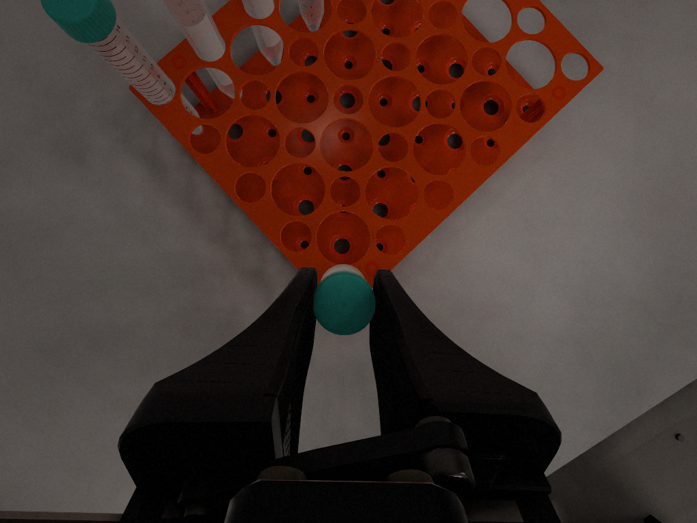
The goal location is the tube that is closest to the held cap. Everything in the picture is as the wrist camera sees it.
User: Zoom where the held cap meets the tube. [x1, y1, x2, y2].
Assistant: [280, 240, 400, 360]
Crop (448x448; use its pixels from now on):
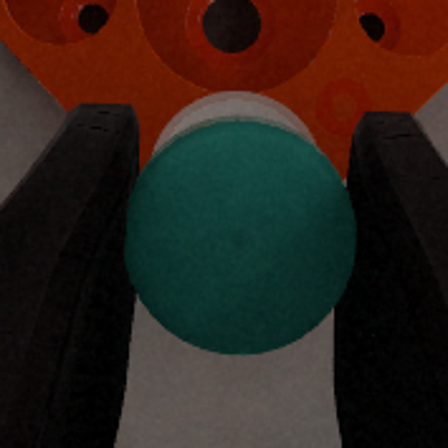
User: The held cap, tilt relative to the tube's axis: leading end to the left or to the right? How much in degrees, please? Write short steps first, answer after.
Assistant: Leading end at x=239, y=228
10 mm back along its center line: x=240, y=238
If it were straight, that would be at x=241, y=236
The difference has a component of 1.2 px to the left
At about 11.64 px/mm, that's 1.2 / 11.64 = 0.1 mm
Its tail end leans asin(0.1 / 10) = 1° that way, so its leading end points to the right
Answer: Right, 1°
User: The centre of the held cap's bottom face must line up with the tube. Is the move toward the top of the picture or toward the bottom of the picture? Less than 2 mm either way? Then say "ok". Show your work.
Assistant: Leading end at x=239, y=228, tube at x=236, y=178
Gap along the axis ≈ 2.8 mm
Pushed straight on, it lands at x=238, y=225
Its miss has a component of 47.7 px toward the bottom of the picture
Scale that way ≈ 10.43 px/mm
Offset = 47.7 / 10.43 = 4.6 mm
Answer: Up
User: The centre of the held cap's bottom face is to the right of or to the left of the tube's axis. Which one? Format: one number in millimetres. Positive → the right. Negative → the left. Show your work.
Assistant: Leading end at x=239, y=228, tube at x=236, y=178
Gap along the axis ≈ 2.8 mm
Pushed straight on, it lands at x=238, y=225
Its miss has a component of 2.3 px to the right
Scale that way ≈ 10.39 px/mm
Offset = 2.3 / 10.39 = 0.2 mm
Answer: +0.2
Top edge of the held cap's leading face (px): x=239, y=114
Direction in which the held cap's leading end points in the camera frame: [-0.02, 0.03, 1.00]
